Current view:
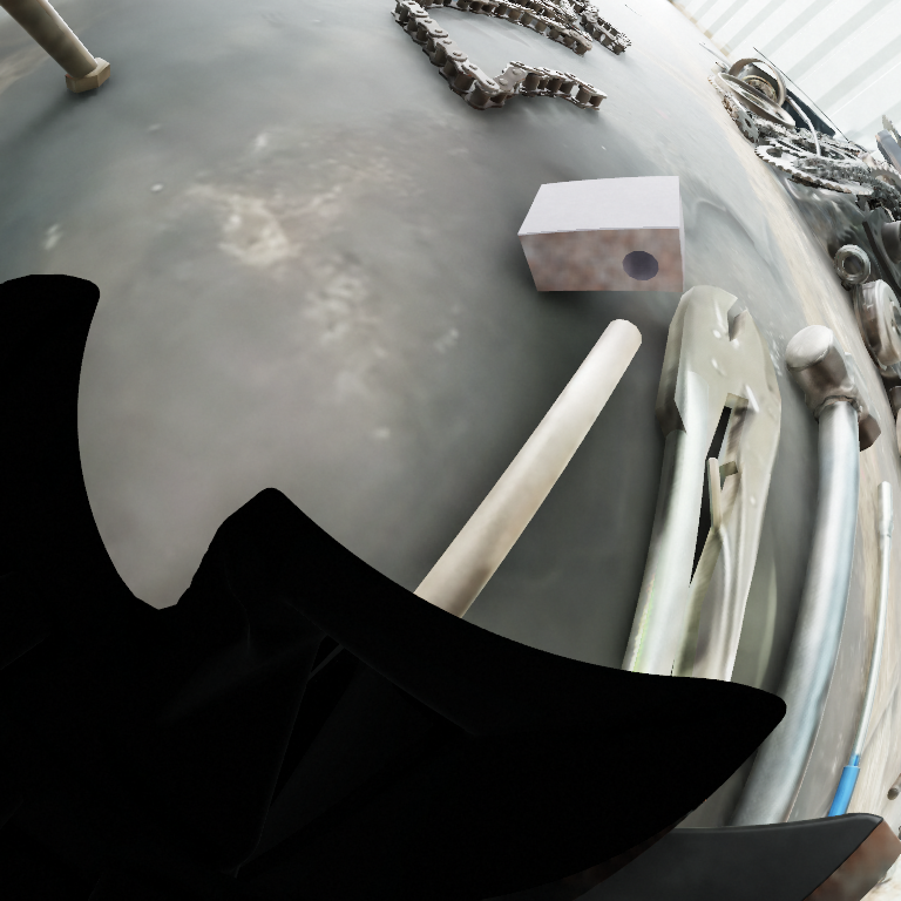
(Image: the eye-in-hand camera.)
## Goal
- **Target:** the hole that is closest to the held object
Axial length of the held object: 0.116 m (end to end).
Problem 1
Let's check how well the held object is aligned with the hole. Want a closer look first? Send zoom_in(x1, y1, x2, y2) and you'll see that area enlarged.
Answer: zoom_in(490, 240, 730, 480)
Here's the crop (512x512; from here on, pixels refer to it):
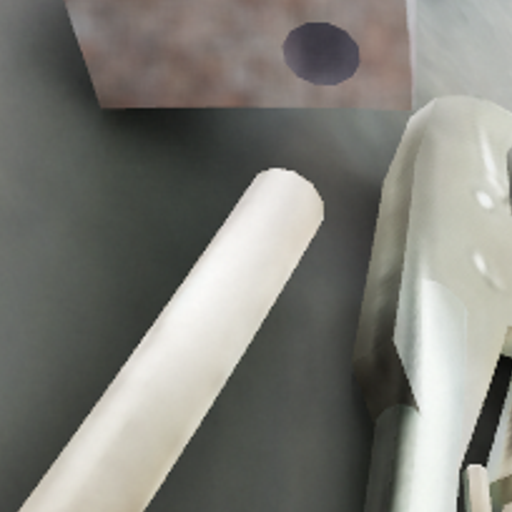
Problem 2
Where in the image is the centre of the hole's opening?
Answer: (321, 54)
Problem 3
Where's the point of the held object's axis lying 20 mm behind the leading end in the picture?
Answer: (226, 295)
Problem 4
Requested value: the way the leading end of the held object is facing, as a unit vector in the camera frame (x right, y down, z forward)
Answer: [0.59, -0.71, 0.38]
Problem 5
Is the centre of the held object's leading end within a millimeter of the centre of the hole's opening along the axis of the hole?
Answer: no
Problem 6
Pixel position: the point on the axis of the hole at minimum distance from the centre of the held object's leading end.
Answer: (304, 175)
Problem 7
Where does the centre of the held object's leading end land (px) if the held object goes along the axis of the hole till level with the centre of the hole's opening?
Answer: (309, 75)
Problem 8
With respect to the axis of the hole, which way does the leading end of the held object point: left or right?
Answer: right
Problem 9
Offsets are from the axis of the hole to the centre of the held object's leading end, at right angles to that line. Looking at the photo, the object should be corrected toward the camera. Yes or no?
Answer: Yes
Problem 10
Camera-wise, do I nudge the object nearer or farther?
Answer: nearer
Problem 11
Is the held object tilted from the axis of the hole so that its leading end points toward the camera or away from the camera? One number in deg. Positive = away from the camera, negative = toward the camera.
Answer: 4
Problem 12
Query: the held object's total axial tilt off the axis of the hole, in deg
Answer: 15
